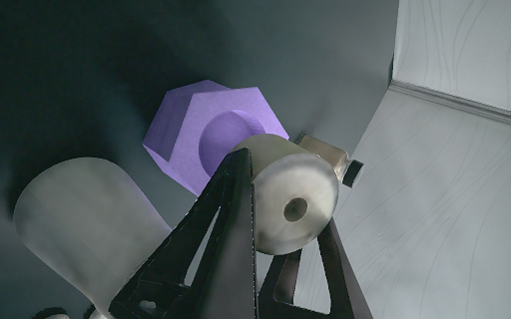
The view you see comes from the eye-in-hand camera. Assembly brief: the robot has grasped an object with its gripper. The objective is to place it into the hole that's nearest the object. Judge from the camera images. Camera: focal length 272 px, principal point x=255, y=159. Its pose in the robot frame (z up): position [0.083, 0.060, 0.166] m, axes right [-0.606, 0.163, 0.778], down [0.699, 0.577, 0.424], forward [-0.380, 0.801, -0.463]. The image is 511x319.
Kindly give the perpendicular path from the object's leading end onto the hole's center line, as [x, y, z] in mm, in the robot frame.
[-8.8, -7.0, -2.9]

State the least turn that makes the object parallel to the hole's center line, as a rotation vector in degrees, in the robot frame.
[5, -8, -6]

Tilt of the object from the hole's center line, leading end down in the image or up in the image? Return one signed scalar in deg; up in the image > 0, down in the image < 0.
11

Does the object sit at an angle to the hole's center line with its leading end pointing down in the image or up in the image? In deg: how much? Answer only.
11° up

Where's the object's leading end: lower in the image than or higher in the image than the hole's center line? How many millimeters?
11.4 mm lower

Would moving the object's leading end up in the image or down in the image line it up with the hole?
up

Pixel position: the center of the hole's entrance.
x=235, y=148

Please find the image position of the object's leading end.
x=261, y=177

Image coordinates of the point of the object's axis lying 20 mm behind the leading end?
x=278, y=193

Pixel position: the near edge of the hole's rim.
x=200, y=135

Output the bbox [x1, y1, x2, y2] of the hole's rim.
[198, 110, 268, 185]

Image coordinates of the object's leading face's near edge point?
x=221, y=164

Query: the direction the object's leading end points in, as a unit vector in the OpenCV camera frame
[-0.40, -0.34, 0.85]

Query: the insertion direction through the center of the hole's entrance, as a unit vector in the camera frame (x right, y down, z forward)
[-0.48, -0.15, 0.87]

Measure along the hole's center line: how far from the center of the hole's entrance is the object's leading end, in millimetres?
38.5 mm

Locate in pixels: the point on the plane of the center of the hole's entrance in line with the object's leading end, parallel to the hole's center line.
x=232, y=165
